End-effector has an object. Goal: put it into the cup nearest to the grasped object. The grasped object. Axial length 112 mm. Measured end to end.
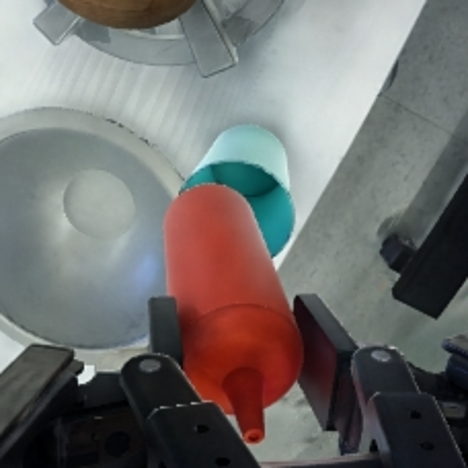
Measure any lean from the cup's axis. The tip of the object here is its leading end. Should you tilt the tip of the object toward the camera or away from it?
toward
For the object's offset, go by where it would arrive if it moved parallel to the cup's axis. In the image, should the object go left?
No
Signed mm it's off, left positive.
8.8 mm
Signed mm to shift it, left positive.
-8.8 mm
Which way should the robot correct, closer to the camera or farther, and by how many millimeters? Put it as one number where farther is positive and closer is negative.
+2.6 mm
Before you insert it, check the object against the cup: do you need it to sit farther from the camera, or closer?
Farther
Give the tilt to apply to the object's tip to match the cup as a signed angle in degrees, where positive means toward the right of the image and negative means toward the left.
+13.1°
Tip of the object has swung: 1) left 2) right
1
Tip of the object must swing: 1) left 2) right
2
